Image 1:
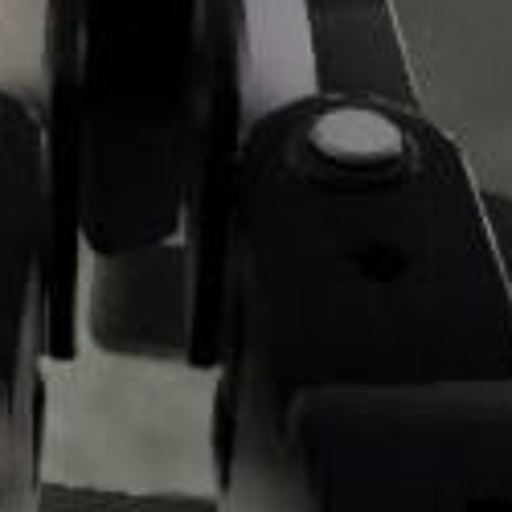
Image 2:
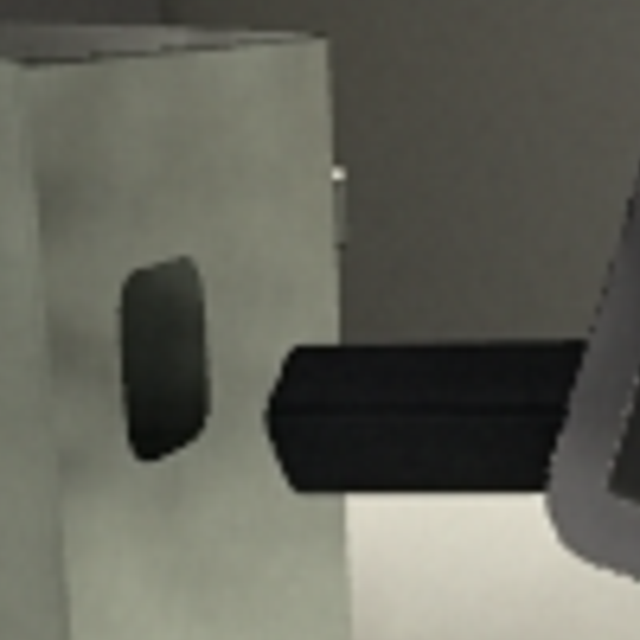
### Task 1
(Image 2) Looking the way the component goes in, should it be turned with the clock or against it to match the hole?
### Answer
With it
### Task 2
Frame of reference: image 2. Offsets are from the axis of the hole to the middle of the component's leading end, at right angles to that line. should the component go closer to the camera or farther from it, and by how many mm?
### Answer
closer to the camera, 5.6 mm
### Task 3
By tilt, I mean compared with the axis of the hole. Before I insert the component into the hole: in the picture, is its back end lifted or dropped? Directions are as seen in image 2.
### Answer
Lifted
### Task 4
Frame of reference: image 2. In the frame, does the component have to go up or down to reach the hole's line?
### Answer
It has to go up in the frame.
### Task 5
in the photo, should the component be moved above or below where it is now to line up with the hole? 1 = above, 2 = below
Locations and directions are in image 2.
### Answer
1
